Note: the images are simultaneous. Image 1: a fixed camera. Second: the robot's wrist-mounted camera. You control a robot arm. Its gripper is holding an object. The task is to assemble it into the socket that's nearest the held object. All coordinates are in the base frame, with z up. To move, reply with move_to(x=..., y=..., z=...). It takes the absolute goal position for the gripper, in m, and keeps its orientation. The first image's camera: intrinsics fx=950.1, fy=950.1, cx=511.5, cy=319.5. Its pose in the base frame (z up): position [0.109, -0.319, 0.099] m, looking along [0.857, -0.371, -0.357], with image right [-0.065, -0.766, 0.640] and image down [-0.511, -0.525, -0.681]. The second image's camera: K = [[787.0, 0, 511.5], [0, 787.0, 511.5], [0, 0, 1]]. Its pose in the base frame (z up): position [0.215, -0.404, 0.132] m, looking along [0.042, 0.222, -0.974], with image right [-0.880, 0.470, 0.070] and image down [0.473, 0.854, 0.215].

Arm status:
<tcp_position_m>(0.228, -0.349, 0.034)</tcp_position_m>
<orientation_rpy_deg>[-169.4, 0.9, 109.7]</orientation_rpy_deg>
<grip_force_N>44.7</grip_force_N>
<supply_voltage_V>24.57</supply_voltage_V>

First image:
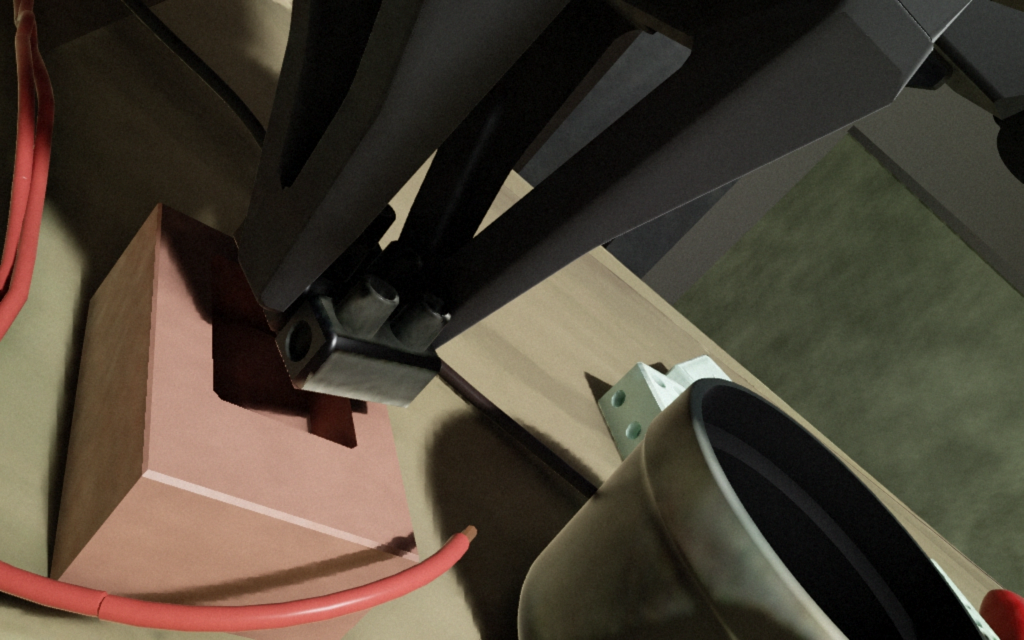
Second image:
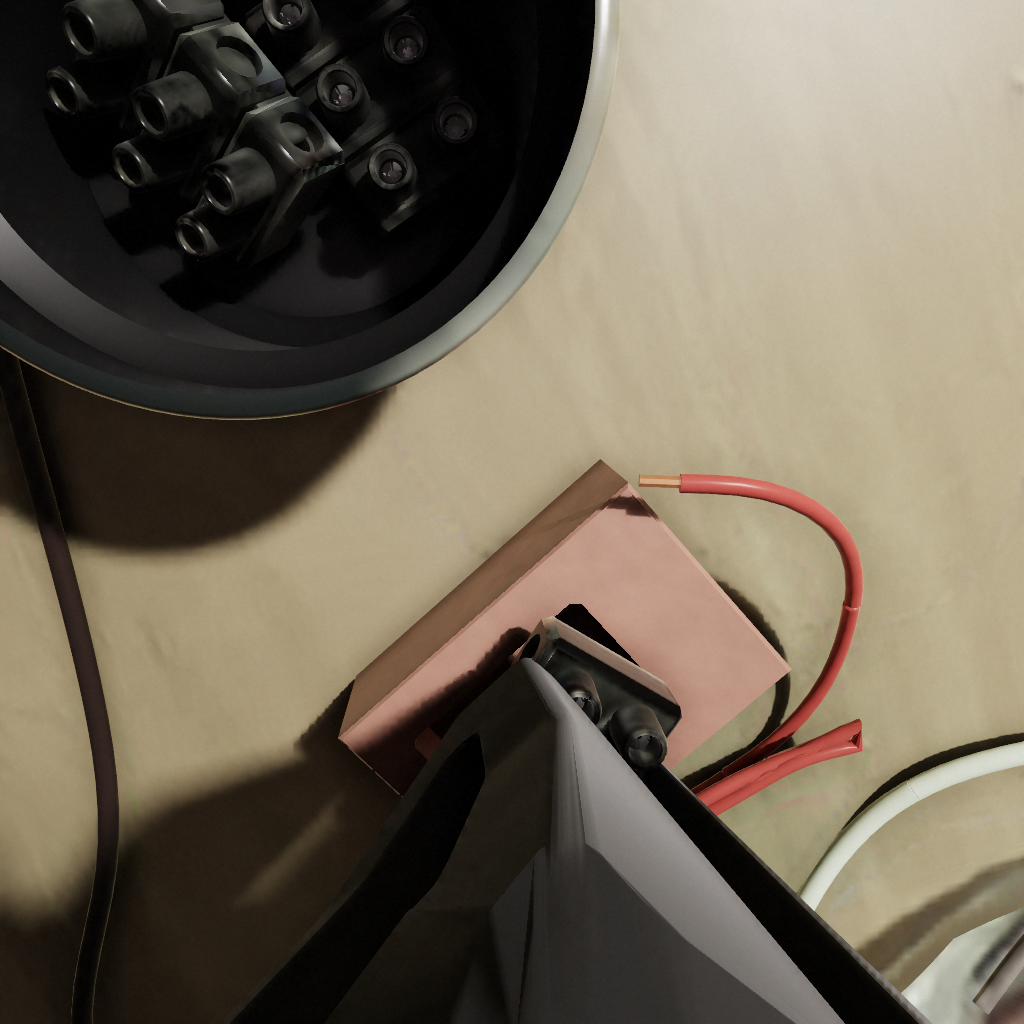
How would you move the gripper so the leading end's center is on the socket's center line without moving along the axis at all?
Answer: move_to(x=0.229, y=-0.347, z=0.034)
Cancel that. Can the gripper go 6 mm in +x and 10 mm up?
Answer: move_to(x=0.234, y=-0.349, z=0.044)
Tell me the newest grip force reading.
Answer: 44.7 N
